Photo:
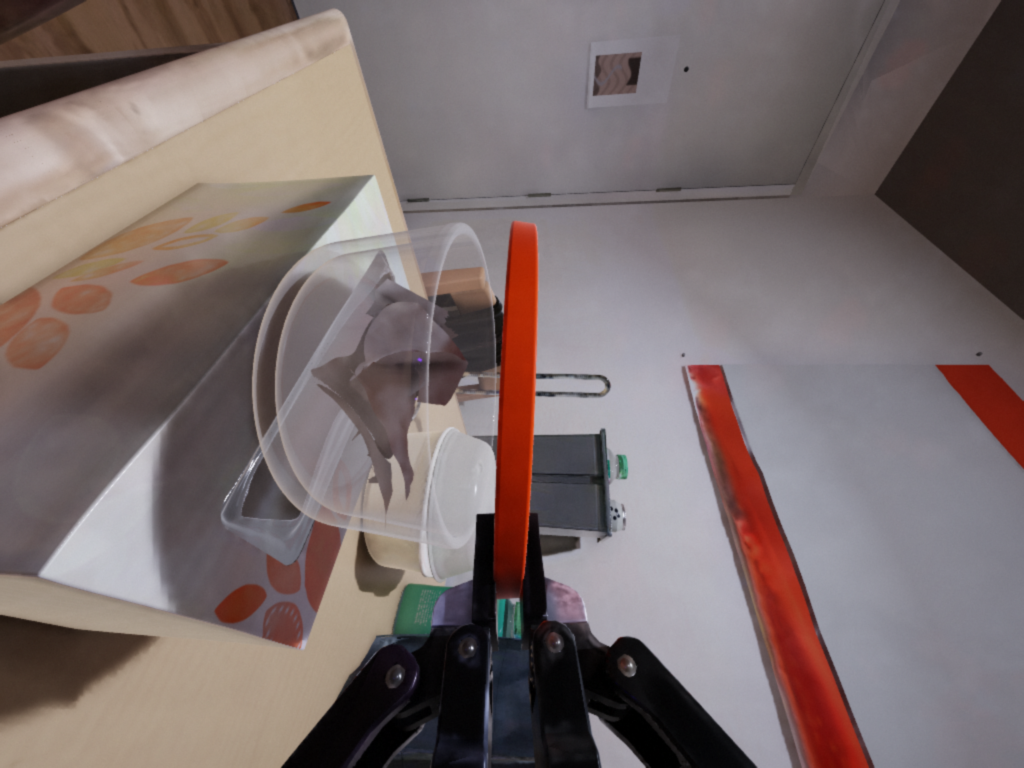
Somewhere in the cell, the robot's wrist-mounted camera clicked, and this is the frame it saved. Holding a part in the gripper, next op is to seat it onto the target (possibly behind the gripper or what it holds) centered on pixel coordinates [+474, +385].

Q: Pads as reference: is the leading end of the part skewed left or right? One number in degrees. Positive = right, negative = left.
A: -86
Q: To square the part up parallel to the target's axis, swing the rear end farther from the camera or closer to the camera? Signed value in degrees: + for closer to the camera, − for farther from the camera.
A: +5
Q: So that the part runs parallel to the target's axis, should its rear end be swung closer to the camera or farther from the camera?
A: closer
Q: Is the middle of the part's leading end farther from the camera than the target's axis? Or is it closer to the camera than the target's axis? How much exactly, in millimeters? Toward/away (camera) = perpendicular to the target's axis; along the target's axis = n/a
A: Unclear from this view: probably between 16.0 mm closer and 5.0 mm closer. I'd look again from closer, or from another side.
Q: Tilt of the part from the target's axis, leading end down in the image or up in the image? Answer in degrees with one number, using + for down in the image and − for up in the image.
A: -1
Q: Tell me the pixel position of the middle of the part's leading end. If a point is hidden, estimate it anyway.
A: (505, 404)
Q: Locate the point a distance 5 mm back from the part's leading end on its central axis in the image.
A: (516, 405)
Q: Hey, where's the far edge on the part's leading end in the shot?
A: (508, 401)
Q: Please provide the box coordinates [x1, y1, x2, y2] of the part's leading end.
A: [493, 220, 512, 599]
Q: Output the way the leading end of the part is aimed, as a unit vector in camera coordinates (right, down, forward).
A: [-1.00, -0.04, 0.01]
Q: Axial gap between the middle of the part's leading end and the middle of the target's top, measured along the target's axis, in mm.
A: 16.9 mm
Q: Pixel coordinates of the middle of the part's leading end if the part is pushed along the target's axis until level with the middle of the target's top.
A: (470, 403)
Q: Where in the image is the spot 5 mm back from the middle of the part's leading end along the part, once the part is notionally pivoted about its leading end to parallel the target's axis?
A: (516, 404)
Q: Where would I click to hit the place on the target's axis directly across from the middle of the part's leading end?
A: (508, 386)
